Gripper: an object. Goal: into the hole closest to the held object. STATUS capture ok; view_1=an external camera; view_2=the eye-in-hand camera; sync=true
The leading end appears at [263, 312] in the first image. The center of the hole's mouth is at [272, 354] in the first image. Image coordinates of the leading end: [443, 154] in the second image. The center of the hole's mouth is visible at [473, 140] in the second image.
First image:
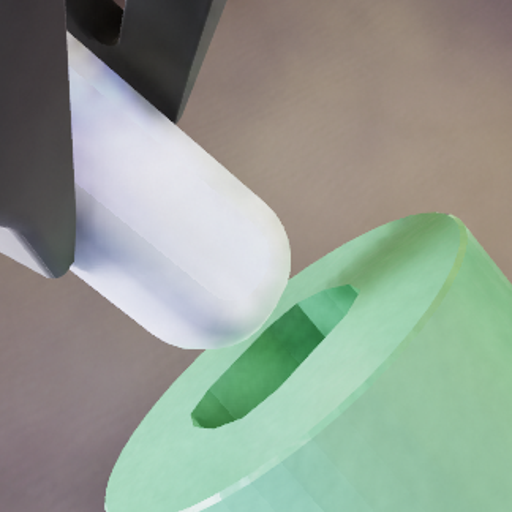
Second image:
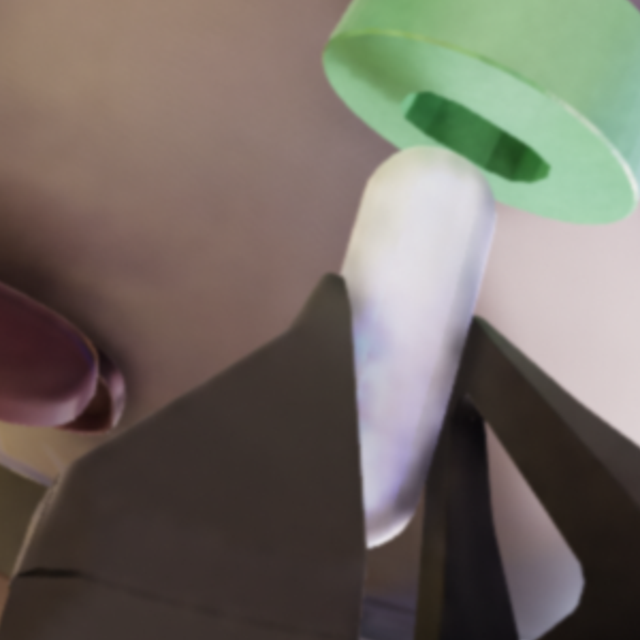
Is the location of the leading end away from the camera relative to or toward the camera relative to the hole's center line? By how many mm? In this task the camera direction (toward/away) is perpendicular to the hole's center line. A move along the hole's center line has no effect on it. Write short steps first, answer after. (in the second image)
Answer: The second image: leading end at [443, 154], hole at [473, 140]
The first image: leading end at [263, 312], hole at [272, 354]
Let g be the gap along the axis, d the offset away from the second image's camera, and s the offset to the right in the second image
s ≈ -3.6 mm
In the second image it looks 4.7 mm out along the axis: 0.94 g + 0.34 d + 0.01 s = 4.7
In the first image it looks 2.7 mm across the axis (right is positive): -0.53 d - 0.85 s = 2.7
Solving: g = 4.8 mm, d = 0.7 mm
Answer: 0.7 mm away
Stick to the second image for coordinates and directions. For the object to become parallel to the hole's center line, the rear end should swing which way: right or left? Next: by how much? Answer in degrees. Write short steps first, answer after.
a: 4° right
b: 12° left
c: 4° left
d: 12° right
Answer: Leading end at [443, 154]
50 mm back along its center line: [367, 433]
If it were straight, that would be at [308, 409]
The difference has a component of 62.7 px right
At about 5.91 px/mm, that's 62.7 / 5.91 = 10.6 mm
Its rear end leans asin(10.6 / 50) = 12° that way, so its leading end points left
Answer: b
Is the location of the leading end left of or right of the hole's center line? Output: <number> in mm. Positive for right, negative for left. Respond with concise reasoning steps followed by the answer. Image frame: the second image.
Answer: Leading end at [443, 154], hole at [473, 140]
Gap along the axis ≈ 4.8 mm
Pushed straight in, it lands at [455, 131]
Its miss has a component of 20.2 px left
Scale that way ≈ 5.66 px/mm
Offset = 20.2 / 5.66 = 3.6 mm
Answer: -3.6
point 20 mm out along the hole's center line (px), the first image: [179, 243]
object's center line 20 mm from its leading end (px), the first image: [154, 223]
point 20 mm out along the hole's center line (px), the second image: [423, 238]
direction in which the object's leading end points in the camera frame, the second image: [0.27, -0.96, 0.10]
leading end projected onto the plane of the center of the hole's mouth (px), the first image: [284, 337]
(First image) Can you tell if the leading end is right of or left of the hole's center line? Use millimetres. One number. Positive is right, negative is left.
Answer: 2.7
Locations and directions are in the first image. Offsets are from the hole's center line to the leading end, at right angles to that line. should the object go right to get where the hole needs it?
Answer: no
